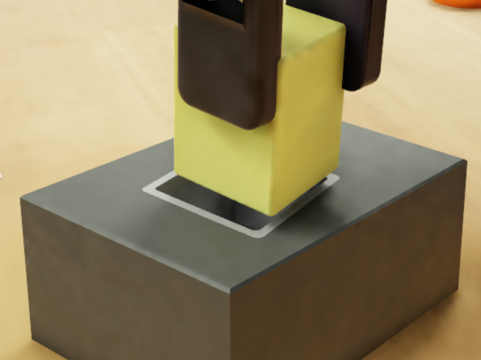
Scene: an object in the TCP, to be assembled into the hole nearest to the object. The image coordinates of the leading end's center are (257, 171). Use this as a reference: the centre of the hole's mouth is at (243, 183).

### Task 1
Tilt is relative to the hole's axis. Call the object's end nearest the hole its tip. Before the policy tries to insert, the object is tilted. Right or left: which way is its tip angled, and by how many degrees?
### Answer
Left, 2 degrees
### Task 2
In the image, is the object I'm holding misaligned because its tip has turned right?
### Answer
No
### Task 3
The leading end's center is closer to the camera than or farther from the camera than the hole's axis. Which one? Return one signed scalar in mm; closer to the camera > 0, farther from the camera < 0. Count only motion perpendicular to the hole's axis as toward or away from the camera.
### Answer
2.6
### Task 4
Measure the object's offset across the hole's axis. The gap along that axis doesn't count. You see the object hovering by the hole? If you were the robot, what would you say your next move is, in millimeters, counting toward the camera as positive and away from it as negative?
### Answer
-2.6 mm
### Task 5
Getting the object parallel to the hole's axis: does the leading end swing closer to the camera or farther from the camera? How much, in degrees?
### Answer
Closer, 2°
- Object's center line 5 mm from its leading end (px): (258, 150)
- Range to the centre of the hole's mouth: 23.4 cm
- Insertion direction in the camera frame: [-0.04, 0.94, 0.34]
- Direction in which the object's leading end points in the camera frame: [-0.07, 0.93, 0.37]
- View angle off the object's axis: 64°
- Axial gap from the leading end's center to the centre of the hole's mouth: 3.9 mm
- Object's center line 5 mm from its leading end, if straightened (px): (257, 150)
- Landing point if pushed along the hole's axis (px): (257, 188)
